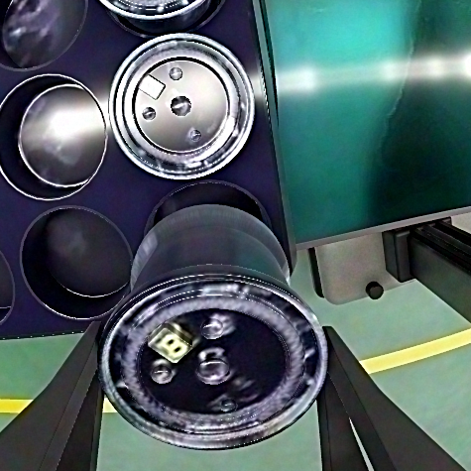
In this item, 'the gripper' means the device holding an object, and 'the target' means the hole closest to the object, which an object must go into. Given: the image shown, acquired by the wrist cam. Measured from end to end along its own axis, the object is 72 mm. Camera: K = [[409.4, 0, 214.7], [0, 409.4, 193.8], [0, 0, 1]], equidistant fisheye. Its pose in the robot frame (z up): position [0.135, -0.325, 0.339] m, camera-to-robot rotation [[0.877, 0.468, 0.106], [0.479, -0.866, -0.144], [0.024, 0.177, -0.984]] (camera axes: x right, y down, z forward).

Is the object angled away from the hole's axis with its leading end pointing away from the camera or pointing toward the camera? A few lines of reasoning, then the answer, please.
If it were straight, the object would be seen about 22° from end-on
It's seen about 26° from end-on
Its back end leans 26 - 22 = 4° away from the camera, so its leading end points toward the camera
=> toward

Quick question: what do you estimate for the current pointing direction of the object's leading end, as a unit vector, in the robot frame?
[-0.03, 0.06, -1.00]

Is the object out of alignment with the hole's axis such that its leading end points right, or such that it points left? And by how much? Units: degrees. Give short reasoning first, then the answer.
Leading end at (210, 277)
50 mm back along its center line: (212, 337)
If it were straight, that would be at (212, 329)
The difference has a component of 0.1 px left
At about 2.87 px/mm, that's 0.1 / 2.87 = 0.0 mm
Its back end leans asin(0.0 / 50) = 0° that way
=> 0 deg

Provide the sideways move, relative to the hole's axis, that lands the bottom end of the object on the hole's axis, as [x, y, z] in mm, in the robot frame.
[-0.1, -0.6, 0.0]

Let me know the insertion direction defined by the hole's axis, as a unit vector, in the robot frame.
[0.00, 0.00, -1.00]

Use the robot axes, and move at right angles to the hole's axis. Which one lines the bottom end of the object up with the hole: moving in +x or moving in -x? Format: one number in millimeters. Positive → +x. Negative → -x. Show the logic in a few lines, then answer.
Move right ≈ -0.4 mm, along [0.87, 0.50, 0.00]
Move away from the camera ≈ 0.4 mm, along [0.50, -0.87, 0.00]
x: -0.4 × 0.87 + 0.4 × 0.5 = -0.1 mm
=> -0.1

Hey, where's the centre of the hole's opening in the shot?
(208, 243)

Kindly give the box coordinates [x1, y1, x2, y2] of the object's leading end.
[134, 203, 285, 339]

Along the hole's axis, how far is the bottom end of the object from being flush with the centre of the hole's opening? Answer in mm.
54.6 mm

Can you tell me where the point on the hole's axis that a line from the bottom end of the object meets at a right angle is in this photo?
(209, 278)

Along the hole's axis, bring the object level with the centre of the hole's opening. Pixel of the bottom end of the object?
(208, 242)
